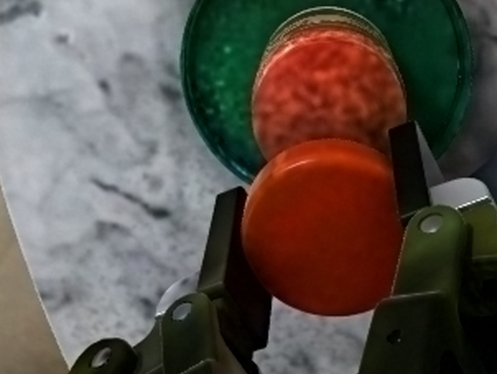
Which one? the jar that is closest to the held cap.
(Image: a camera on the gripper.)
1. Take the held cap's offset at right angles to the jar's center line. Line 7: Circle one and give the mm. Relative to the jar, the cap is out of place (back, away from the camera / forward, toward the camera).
Back, away from the camera, 21.3 mm
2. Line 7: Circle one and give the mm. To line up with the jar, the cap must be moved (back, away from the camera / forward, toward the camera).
Forward, toward the camera, 21.3 mm
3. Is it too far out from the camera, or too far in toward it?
Too far out from the camera, 21.3 mm.
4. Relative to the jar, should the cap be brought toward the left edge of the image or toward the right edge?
It should be brought toward the left edge.
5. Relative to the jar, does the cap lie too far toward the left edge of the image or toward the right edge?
It lies too far toward the right edge.
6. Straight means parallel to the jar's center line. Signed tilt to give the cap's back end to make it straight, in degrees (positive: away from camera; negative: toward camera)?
-7°
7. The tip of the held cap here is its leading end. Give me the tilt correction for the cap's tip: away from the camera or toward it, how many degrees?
Away from the camera, 7°
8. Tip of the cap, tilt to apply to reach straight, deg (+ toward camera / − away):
-7°
